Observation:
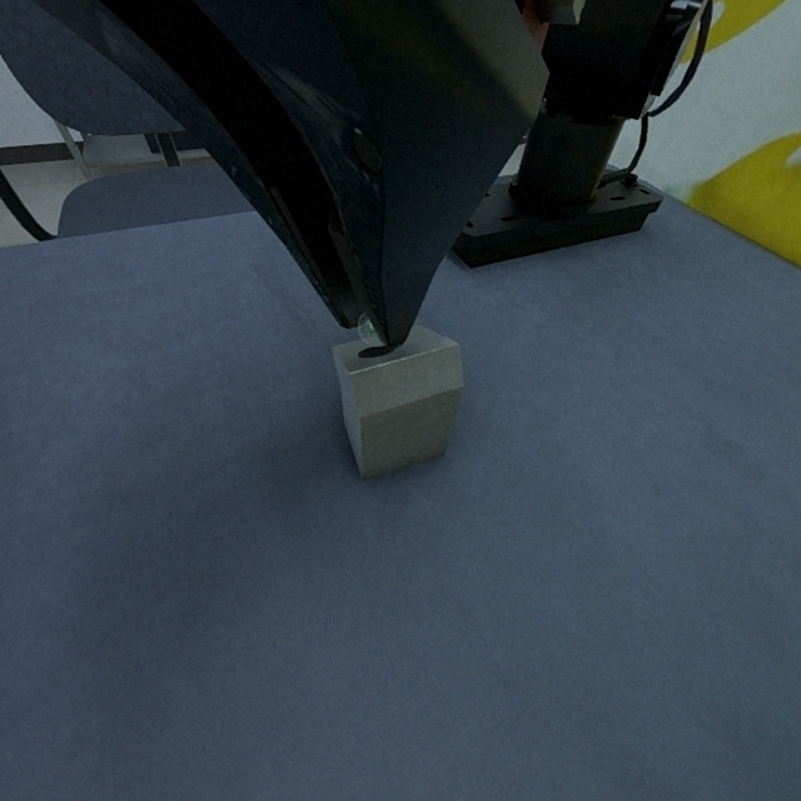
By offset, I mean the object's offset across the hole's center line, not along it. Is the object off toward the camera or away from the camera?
toward the camera
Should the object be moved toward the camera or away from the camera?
away from the camera
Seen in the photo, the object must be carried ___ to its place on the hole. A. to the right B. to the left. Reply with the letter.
B
